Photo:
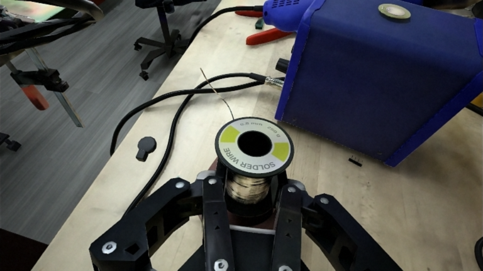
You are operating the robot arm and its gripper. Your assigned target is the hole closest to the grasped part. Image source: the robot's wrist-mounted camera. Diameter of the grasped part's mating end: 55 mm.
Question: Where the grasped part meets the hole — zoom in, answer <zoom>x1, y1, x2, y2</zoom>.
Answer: <zoom>140, 40, 360, 260</zoom>
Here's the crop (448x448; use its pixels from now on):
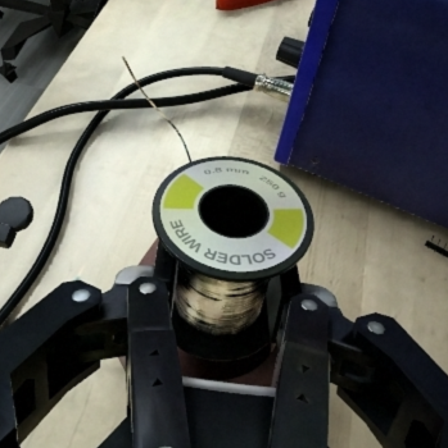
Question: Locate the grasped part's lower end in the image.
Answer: (217, 298)
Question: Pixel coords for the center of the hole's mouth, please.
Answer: (215, 310)
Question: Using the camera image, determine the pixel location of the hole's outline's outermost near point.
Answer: (202, 378)
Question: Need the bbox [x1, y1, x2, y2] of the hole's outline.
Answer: [147, 251, 281, 380]
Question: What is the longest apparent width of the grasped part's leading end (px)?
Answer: 133
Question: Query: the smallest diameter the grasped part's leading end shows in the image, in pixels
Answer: 114
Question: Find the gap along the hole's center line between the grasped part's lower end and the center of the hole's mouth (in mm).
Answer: 4.8
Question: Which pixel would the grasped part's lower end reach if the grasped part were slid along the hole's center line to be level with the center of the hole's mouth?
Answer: (216, 303)
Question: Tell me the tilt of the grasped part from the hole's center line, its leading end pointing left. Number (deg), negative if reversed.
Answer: 0
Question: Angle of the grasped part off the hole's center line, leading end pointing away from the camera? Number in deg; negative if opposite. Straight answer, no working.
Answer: -8
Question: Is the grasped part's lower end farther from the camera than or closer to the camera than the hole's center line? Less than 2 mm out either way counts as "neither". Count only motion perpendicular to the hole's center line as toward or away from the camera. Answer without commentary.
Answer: farther
